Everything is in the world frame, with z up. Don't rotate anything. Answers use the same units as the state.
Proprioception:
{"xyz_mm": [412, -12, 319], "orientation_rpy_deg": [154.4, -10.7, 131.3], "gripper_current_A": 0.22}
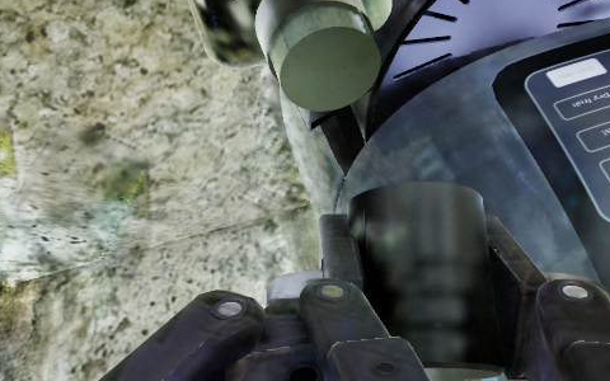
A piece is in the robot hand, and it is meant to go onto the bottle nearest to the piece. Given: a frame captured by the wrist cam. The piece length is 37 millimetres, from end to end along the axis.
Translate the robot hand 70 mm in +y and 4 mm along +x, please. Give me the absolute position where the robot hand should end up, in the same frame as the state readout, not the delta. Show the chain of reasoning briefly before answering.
Now at [412, -12, 319]
Move by [4, 70, 0]
x: 412 + 4 = 416
y: -12 + 70 = 58
z: 319 + 0 = 319
Answer: [416, 58, 319]
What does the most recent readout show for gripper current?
0.22 A
